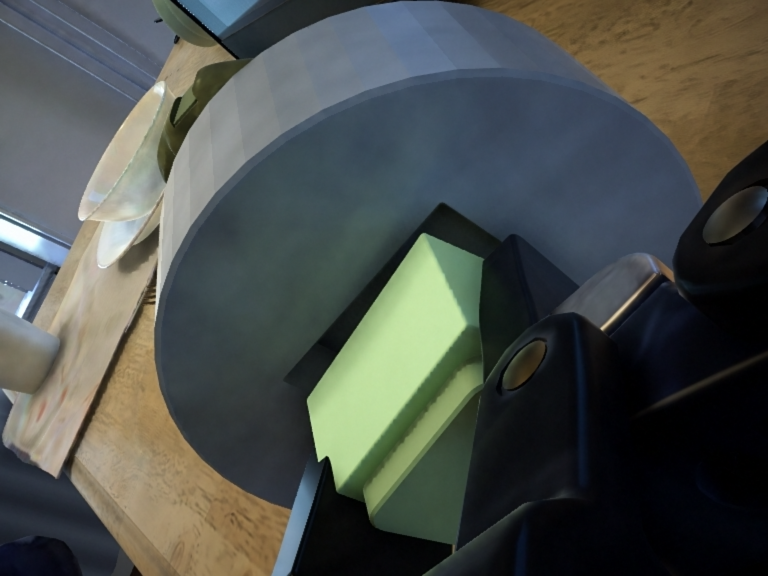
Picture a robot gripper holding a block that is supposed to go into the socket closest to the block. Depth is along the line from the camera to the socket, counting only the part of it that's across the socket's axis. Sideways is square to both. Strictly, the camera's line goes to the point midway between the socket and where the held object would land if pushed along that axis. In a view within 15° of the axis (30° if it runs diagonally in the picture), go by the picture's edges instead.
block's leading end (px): (450, 352)
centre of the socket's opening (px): (447, 345)
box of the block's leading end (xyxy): [305, 230, 593, 447]
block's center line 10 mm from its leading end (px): (470, 400)
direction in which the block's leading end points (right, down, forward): [-0.21, -0.58, 0.79]
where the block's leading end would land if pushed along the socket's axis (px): (441, 331)
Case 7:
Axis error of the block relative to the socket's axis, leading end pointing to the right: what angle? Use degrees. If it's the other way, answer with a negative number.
0
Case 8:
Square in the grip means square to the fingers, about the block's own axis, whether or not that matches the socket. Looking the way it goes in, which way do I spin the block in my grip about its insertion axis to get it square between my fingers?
Clockwise
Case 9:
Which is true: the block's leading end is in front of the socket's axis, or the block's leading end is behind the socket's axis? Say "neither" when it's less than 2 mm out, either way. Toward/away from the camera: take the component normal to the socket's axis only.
in front
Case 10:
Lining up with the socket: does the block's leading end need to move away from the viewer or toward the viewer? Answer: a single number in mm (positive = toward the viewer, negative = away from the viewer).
-3
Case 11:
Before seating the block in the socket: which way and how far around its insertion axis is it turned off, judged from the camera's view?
counterclockwise 8°
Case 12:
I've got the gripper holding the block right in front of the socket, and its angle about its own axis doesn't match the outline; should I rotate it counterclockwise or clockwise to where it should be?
Rotate it 8° clockwise.
